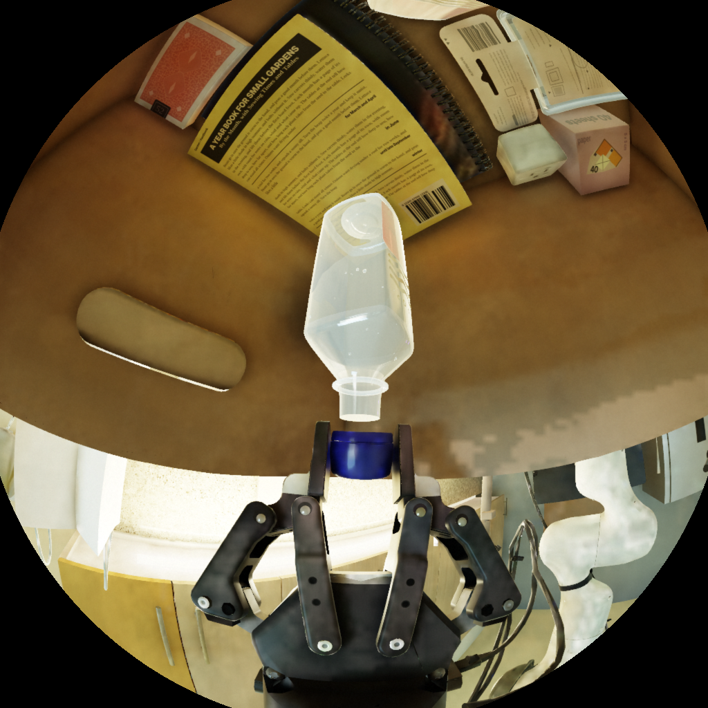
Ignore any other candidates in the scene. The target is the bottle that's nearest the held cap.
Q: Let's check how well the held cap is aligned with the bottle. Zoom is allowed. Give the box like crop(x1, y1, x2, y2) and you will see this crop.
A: crop(310, 370, 440, 500)
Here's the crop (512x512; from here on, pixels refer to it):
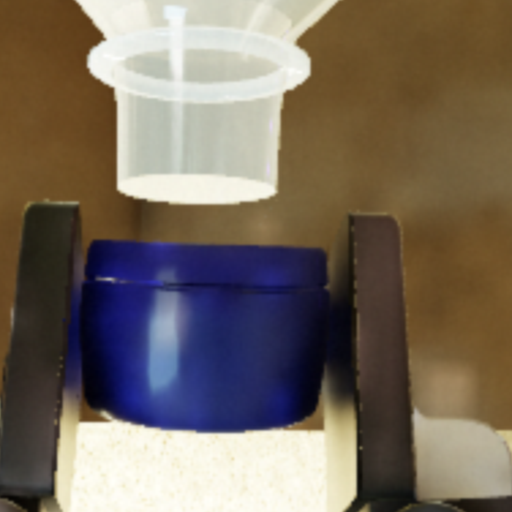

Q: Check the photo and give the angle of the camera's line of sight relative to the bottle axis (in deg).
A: 79.5°

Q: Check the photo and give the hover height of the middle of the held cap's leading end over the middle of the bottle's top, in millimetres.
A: 10.1 mm

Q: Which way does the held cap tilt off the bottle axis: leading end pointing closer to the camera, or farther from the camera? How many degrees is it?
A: closer, 7.0°

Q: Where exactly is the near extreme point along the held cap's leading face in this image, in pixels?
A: (208, 243)

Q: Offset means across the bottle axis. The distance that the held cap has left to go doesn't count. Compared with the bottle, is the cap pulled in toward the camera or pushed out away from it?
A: Pulled in

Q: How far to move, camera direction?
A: 16.4 mm away from the camera.

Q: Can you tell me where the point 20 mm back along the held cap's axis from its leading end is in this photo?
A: (201, 399)

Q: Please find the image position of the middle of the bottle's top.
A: (196, 190)

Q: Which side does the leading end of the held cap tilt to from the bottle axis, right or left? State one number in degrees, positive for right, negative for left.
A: 0.7

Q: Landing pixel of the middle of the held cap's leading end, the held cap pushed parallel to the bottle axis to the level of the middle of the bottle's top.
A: (209, 167)

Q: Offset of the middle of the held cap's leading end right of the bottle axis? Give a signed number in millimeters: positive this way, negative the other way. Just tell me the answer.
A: 1.7

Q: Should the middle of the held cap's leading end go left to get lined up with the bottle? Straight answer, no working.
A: yes

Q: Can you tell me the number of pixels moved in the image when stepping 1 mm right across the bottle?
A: 6.9

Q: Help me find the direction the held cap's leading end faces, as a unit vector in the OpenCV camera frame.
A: [0.04, -0.95, 0.30]

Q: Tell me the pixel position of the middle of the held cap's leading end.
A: (207, 244)
